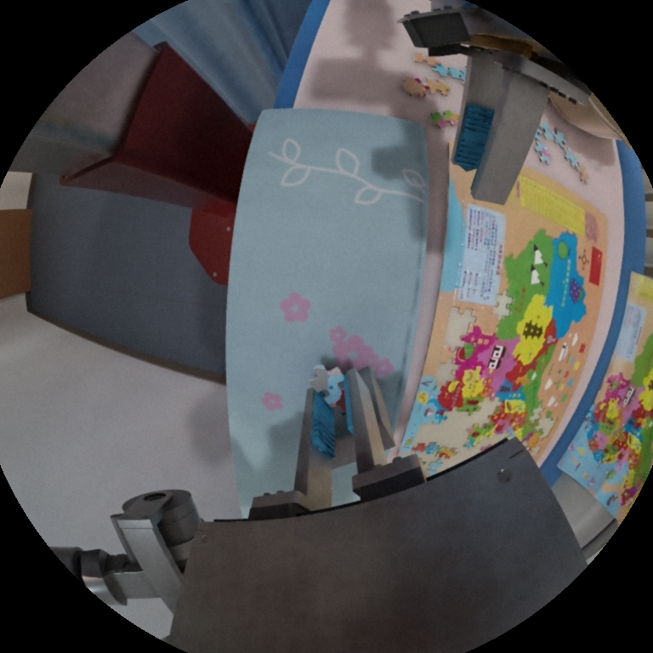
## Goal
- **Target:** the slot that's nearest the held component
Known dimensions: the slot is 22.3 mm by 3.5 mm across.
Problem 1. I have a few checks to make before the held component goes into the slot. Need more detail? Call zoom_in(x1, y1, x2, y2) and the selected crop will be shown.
zoom_in(290, 360, 390, 460)
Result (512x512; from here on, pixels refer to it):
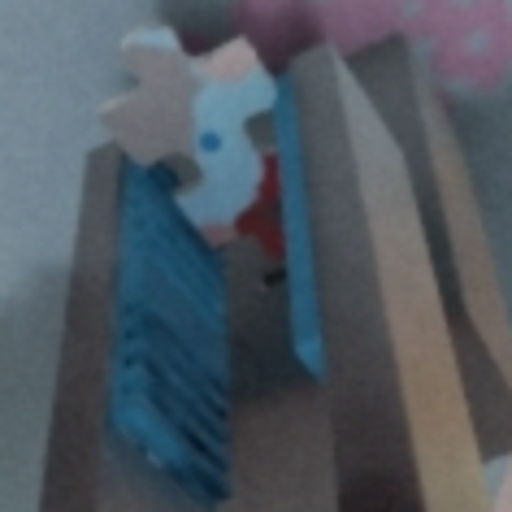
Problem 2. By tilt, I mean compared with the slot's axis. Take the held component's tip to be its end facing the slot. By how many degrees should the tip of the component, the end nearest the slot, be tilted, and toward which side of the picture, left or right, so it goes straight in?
3° to the left
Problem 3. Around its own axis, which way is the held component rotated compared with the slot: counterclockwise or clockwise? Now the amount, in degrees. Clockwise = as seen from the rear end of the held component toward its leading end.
0°
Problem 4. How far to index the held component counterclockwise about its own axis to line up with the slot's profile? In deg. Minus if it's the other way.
0
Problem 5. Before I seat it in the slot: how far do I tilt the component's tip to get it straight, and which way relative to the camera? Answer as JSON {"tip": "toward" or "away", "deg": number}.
{"tip": "toward", "deg": 8}
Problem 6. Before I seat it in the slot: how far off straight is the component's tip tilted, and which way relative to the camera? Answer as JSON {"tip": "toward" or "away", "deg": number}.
{"tip": "away", "deg": 8}
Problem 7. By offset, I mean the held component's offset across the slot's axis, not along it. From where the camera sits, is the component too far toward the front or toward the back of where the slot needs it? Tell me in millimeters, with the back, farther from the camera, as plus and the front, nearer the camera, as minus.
-3 mm
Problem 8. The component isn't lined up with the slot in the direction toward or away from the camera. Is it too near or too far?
Too near
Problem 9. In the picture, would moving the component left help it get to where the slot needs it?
No
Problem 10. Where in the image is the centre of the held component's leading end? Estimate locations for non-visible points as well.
(298, 252)
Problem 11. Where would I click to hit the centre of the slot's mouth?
(330, 253)
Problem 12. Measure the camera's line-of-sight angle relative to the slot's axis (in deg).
58°
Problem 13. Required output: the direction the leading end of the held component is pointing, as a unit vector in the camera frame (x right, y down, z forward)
[0.51, 0.79, 0.34]
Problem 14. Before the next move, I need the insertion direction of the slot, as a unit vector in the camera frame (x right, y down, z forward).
[0.49, 0.85, 0.20]
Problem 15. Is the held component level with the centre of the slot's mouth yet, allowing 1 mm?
no
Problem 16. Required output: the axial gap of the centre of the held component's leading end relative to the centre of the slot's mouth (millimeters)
5 mm
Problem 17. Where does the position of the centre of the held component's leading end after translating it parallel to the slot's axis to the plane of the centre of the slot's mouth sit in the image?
(313, 276)
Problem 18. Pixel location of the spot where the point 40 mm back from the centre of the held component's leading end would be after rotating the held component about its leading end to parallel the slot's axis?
(152, 16)
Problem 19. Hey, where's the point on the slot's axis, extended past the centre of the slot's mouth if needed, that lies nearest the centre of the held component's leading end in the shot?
(316, 230)
